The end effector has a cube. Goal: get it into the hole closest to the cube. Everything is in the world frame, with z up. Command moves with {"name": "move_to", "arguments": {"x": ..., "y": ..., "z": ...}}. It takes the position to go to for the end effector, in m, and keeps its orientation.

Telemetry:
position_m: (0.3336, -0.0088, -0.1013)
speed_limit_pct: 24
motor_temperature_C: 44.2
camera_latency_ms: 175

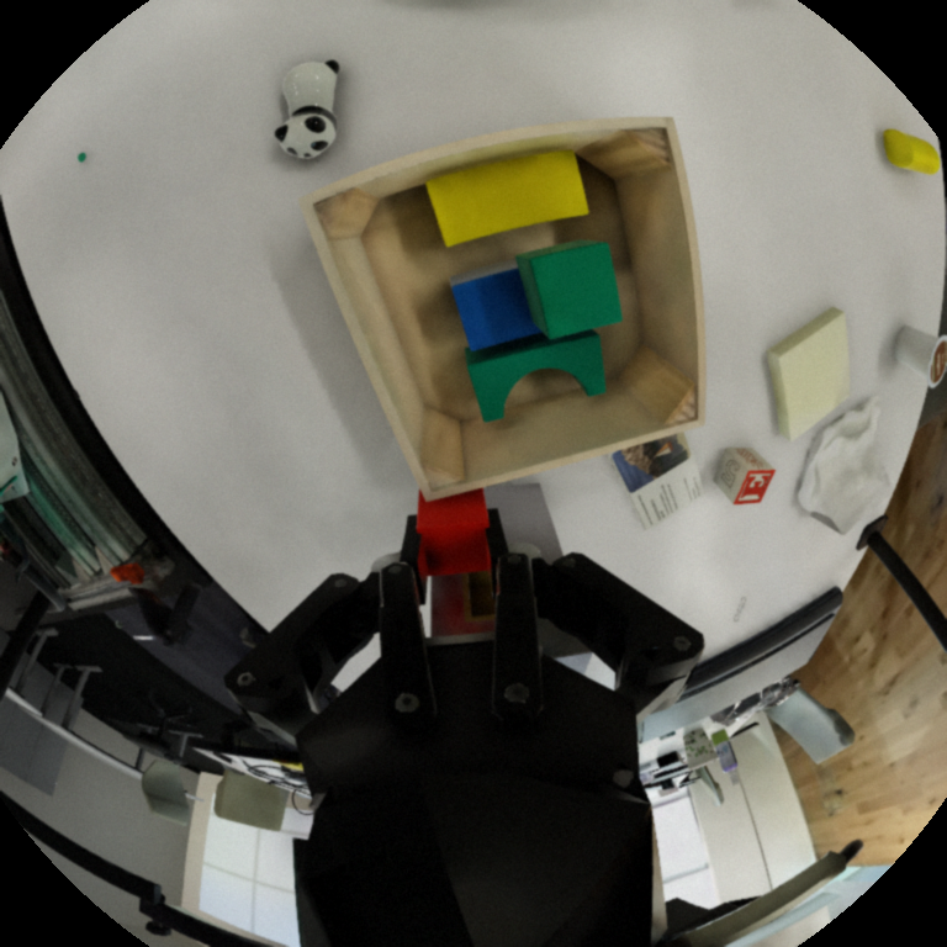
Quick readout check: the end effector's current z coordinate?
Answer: -0.1013
